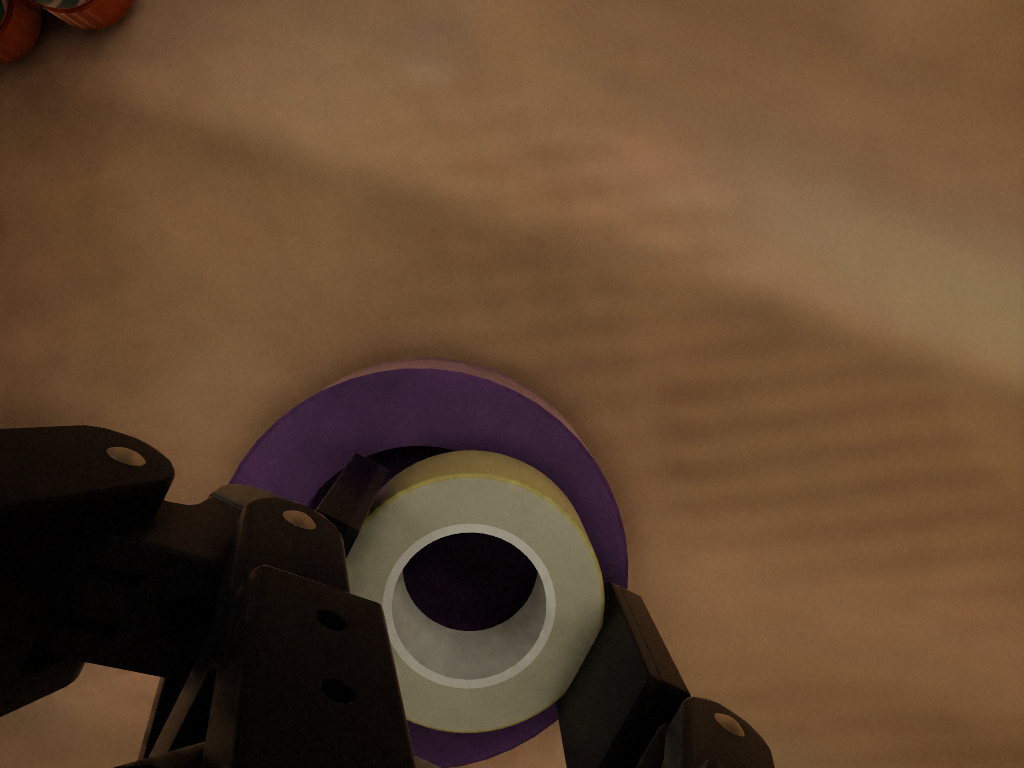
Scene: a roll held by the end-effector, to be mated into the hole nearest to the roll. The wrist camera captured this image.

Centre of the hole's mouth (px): [420, 577]
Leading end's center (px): [470, 566]
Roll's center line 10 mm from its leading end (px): [469, 587]
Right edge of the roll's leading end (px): [587, 580]
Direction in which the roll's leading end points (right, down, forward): [-0.05, -0.13, 0.99]
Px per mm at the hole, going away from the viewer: 5.1
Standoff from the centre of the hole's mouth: 2 mm
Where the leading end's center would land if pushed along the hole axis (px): [470, 563]
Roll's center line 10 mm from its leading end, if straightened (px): [469, 587]
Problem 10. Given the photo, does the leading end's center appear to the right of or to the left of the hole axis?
Right
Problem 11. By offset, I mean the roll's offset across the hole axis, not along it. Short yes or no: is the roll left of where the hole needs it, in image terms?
No
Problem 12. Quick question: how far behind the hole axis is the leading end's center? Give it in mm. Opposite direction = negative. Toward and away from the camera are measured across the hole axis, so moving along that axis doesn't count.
-4
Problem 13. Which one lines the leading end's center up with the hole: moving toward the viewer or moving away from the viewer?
Away
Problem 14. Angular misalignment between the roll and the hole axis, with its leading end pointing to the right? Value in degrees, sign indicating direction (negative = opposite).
-1
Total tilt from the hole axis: 1 degree
